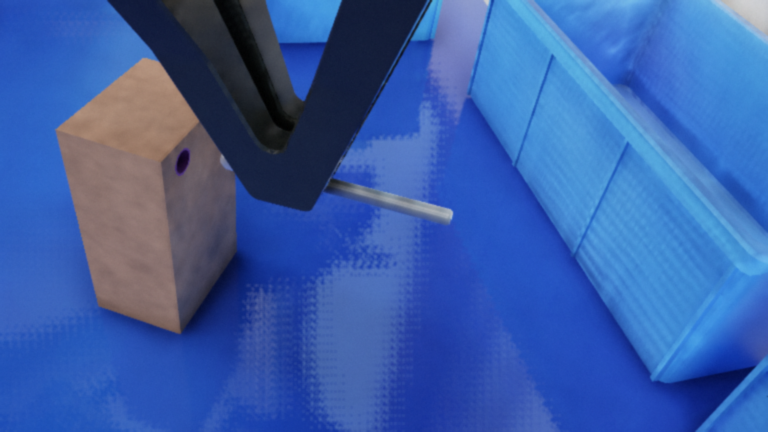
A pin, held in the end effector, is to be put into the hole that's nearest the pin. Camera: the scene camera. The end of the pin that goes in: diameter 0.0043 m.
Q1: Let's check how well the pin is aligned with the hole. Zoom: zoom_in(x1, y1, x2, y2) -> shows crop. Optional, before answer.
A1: zoom_in(120, 0, 400, 280)
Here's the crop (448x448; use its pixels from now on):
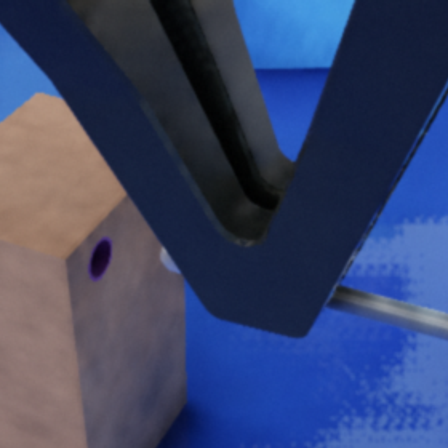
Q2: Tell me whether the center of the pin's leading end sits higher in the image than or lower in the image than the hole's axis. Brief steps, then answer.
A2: Leading end at [164, 251], hole at [100, 258]
Gap along the axis ≈ 9.5 mm
Pushed straight in, it lands at [96, 230]
Its miss has a component of 25.5 px toward the top of the picture
Scale that way ≈ 7.7 px/mm
Offset = 25.5 / 7.7 = 3.3 mm
=> higher
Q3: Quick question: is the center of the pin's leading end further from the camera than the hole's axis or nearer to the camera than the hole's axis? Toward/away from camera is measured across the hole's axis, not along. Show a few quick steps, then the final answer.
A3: Leading end at [164, 251], hole at [100, 258]
Gap along the axis ≈ 9.5 mm
Pushed straight in, it lands at [96, 230]
Its miss has a component of 12.5 px nearer to the camera
Scale that way ≈ 3.39 px/mm
Offset = 12.5 / 3.39 = 3.7 mm
=> nearer
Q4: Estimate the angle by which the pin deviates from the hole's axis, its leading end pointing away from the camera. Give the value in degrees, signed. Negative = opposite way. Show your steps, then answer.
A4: If it were straight, the pin would be seen about 68° from end-on
It's seen about 65° from end-on
Its back end leans 68 - 65 = 3° nearer to the camera, so its leading end points further from the camera
=> 3
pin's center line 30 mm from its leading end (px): [387, 311]
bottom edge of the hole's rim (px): [94, 277]
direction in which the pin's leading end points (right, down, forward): [-0.95, -0.26, 0.18]
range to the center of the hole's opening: 14.6 cm
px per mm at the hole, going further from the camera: 3.3
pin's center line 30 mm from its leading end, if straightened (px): [387, 319]
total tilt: 4°
